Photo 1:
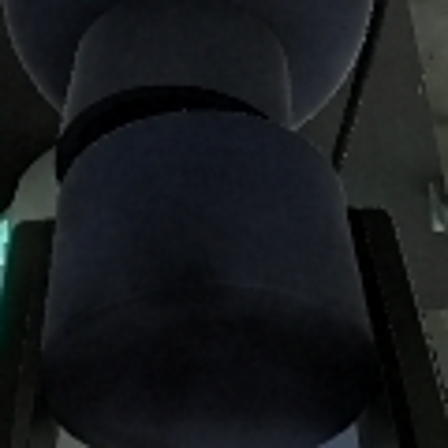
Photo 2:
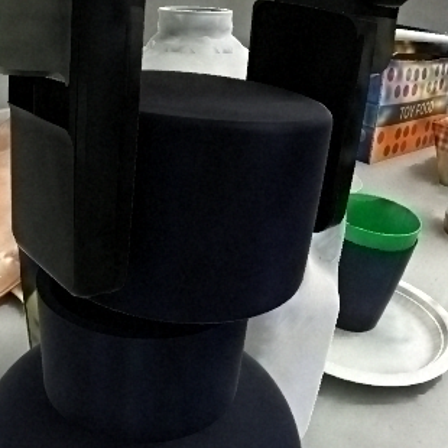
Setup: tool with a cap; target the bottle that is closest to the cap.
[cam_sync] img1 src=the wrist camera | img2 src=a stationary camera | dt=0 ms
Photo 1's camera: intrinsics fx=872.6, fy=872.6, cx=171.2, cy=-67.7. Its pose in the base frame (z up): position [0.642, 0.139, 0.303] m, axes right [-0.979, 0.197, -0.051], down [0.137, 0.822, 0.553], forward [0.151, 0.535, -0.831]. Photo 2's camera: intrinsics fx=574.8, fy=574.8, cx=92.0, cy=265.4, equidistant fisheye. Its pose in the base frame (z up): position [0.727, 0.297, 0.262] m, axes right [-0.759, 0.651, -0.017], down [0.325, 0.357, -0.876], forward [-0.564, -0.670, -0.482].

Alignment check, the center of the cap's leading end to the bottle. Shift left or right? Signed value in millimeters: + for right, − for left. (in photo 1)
-4.0
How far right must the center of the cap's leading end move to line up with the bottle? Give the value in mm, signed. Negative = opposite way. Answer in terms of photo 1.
-4.0
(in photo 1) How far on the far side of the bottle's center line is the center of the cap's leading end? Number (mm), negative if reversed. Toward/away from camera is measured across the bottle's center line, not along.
2.8
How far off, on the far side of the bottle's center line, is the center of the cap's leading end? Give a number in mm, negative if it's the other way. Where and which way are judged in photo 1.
2.8
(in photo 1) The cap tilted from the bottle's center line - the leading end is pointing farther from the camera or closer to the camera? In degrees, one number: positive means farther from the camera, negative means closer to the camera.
-0.1
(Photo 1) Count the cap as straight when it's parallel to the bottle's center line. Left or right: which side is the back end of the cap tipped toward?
Right
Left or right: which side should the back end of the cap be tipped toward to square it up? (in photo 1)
Left
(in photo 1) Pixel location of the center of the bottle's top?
[174, 173]
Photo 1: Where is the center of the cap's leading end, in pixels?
[200, 208]
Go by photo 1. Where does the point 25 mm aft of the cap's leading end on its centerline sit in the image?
[206, 372]
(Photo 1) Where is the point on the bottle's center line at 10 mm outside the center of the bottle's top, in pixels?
[171, 229]
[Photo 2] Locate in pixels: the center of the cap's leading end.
[175, 256]
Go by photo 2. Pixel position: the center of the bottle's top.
[144, 274]
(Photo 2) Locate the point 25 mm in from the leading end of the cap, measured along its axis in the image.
[189, 105]
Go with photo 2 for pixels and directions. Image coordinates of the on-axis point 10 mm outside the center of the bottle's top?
[146, 220]
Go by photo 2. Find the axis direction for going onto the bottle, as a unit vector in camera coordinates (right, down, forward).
[0.02, 0.88, 0.48]
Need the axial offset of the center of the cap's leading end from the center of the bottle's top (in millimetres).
3.8 mm
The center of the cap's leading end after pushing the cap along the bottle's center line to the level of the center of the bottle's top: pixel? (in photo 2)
[173, 276]
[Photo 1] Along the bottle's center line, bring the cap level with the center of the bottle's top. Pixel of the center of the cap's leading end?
[200, 187]
